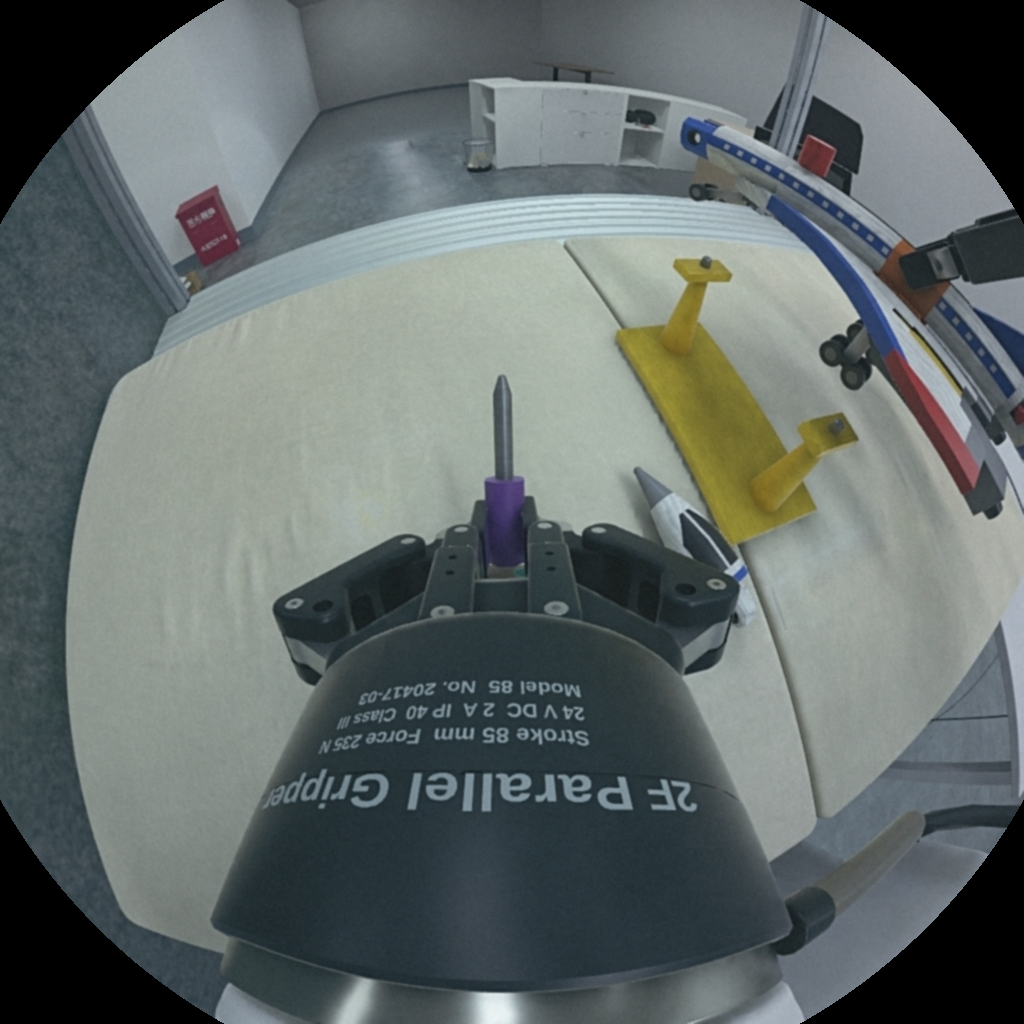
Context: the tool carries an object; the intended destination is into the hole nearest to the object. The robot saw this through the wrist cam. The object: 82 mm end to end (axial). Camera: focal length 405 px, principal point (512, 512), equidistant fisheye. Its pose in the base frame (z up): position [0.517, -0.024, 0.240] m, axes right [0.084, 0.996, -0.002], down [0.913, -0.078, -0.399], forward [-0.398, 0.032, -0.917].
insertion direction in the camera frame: [0.00, 0.99, 0.11]
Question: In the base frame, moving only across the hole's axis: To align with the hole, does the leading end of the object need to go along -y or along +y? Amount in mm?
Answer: 13.4 mm +y
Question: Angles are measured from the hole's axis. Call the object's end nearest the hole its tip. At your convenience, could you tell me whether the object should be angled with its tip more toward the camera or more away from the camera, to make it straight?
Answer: Toward
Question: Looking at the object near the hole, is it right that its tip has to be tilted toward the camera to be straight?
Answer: Yes
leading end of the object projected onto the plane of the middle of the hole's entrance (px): (506, 572)
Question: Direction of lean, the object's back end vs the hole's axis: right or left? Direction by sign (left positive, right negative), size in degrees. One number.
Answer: 1.1
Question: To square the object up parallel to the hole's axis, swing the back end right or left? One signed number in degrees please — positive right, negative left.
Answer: 1.1
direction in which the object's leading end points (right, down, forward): [0.02, 0.96, 0.27]
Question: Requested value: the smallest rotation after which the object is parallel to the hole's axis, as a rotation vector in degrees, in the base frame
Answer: [-1, -9, -1]
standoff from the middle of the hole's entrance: 5.9 mm
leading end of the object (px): (506, 559)
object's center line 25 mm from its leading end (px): (505, 507)
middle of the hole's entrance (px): (535, 572)
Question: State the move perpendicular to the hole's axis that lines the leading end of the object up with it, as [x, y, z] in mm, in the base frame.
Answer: [1.2, 13.4, 0.0]
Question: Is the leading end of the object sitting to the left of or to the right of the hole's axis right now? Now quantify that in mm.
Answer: 13.4 mm left
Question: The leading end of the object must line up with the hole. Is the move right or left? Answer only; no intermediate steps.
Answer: right
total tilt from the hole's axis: 9.5°
